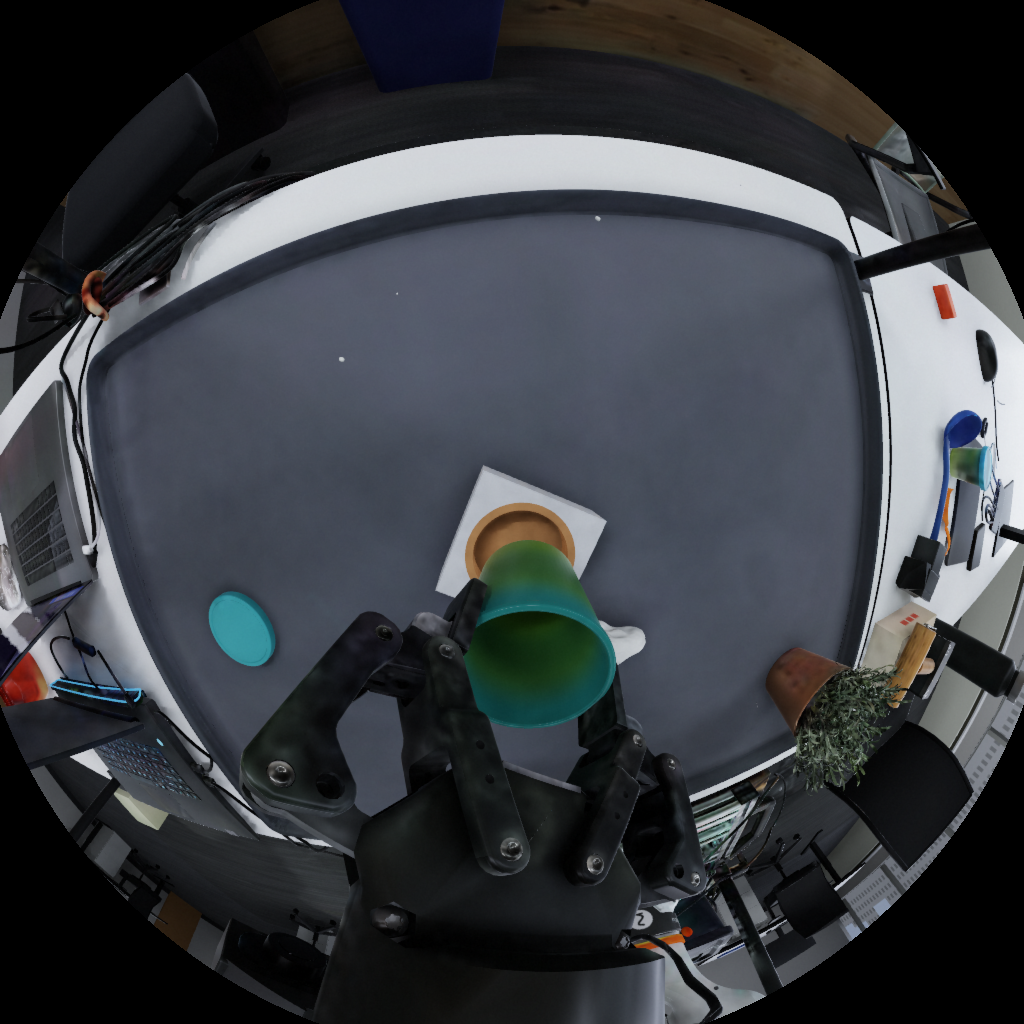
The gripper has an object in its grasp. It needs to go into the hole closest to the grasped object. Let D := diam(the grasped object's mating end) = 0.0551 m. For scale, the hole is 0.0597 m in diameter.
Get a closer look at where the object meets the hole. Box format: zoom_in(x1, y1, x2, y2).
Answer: zoom_in(370, 450, 660, 740)
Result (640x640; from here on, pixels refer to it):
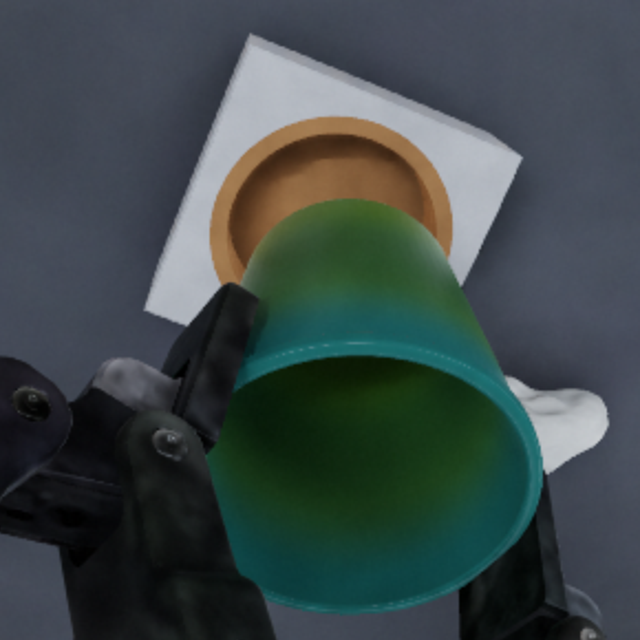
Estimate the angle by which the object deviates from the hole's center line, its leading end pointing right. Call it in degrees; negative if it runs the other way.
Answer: 7
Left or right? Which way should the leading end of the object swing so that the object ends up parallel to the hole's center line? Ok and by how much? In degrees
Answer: 7 degrees left
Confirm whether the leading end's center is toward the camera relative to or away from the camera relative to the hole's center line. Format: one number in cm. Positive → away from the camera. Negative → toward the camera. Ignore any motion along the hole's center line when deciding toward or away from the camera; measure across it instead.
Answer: 0.5
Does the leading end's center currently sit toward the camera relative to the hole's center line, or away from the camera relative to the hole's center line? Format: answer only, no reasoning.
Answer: away
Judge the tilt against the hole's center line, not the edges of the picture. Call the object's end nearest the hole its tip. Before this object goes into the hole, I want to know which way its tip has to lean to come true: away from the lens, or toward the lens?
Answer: Away from the lens
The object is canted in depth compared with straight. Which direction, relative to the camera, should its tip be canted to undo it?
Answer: Away from the camera
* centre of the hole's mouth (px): (332, 237)
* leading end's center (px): (348, 290)
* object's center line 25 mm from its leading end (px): (349, 343)
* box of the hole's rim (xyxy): [227, 134, 436, 332]
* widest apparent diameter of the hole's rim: 211 px
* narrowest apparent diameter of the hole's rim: 197 px
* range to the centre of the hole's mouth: 23.5 cm
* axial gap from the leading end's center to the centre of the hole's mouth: 2.8 cm
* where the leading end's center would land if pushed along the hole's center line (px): (337, 252)
